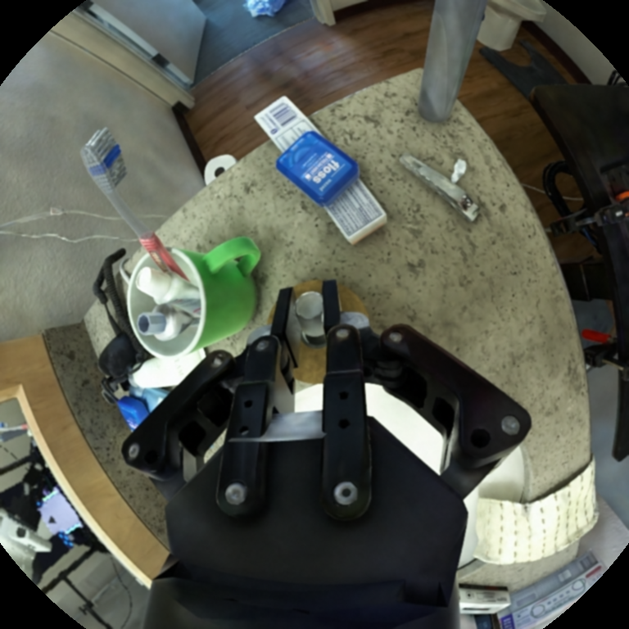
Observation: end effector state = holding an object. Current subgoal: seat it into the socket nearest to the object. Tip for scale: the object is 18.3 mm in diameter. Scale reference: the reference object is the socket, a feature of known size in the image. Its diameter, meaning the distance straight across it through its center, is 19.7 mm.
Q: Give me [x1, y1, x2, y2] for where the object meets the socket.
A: [280, 260, 380, 360]
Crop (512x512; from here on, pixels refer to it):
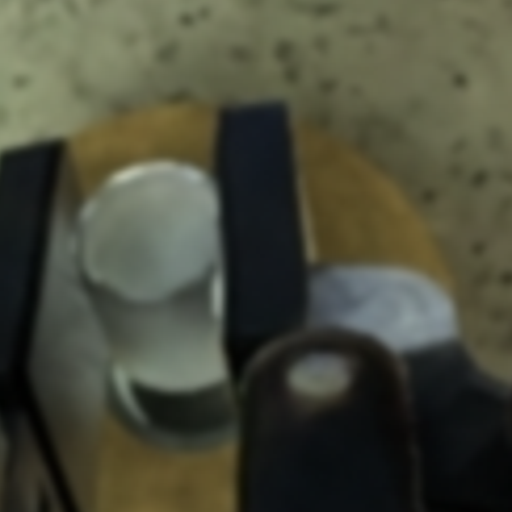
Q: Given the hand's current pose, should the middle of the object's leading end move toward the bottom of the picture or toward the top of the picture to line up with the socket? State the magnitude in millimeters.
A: 0.6 mm down
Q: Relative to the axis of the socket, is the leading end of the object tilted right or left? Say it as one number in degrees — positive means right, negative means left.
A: 3
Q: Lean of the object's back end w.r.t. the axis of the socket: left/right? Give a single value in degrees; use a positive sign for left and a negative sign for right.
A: 3
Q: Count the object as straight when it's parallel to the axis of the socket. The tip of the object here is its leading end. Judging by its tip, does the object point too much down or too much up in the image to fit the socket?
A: down
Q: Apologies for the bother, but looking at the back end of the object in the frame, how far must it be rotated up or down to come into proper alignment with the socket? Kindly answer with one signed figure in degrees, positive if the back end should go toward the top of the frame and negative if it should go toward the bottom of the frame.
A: -14°
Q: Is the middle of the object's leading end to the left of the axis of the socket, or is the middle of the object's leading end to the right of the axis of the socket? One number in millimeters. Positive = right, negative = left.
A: 2.9
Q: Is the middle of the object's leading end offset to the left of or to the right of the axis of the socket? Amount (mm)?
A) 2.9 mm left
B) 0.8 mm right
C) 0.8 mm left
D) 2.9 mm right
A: D
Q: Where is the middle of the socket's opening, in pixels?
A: [190, 359]
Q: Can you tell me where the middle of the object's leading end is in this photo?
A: [185, 313]
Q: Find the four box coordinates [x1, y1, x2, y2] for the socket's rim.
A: [113, 283, 268, 435]
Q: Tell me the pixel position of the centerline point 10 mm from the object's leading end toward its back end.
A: [167, 273]
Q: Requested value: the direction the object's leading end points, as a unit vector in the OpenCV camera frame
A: [0.18, 0.43, 0.89]
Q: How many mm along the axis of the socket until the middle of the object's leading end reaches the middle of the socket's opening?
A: Unclear from nearly end-on: about 18 to 37 mm. A look from the side would help.
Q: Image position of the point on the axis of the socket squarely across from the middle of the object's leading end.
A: [157, 319]
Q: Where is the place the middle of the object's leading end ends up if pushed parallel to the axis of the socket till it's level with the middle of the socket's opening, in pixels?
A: [213, 354]
